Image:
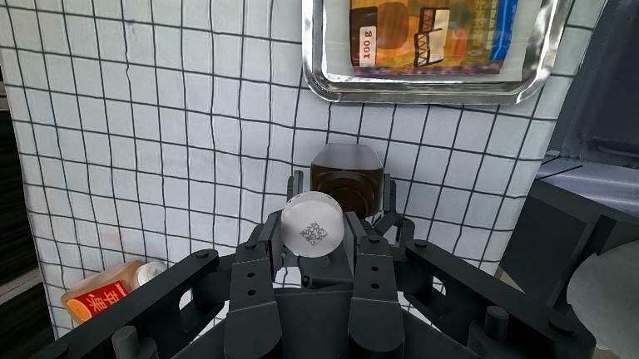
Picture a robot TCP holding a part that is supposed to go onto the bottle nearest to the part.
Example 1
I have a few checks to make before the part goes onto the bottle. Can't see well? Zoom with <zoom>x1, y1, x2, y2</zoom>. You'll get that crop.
<zoom>210, 130, 390, 310</zoom>
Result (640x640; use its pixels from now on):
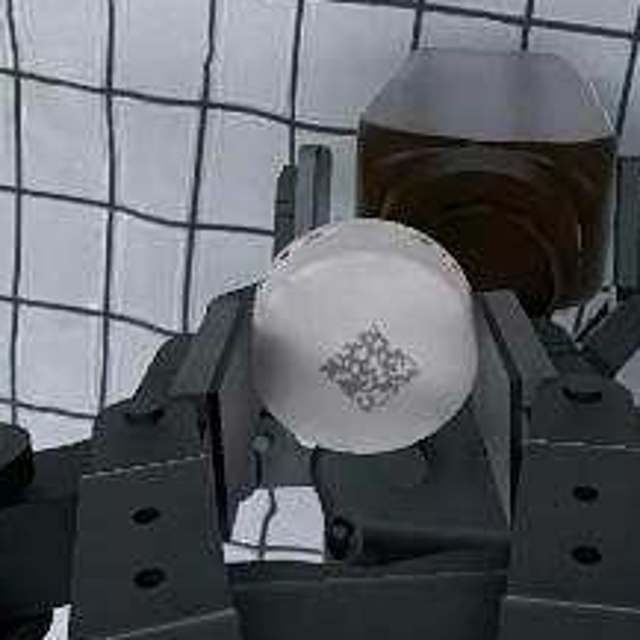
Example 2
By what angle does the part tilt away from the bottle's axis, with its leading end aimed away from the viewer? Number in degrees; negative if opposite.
-3
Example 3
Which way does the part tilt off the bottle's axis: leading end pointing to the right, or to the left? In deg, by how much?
9° left
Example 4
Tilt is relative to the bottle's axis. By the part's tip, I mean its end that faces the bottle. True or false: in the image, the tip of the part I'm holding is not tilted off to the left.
False
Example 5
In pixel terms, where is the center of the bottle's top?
[478, 284]
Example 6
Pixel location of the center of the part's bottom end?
[363, 320]
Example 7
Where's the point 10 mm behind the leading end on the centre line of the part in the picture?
[364, 350]
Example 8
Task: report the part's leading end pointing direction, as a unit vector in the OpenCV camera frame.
[-0.04, -0.35, 0.94]
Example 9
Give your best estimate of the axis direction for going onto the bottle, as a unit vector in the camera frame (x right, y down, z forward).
[0.10, -0.28, 0.95]
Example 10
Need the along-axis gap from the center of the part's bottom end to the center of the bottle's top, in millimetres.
24
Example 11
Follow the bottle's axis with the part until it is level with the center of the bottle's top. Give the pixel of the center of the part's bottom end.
[379, 269]
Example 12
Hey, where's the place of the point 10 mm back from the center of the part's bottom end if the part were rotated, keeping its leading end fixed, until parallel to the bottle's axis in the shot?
[355, 346]
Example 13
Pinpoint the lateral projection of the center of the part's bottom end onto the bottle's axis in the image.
[477, 338]
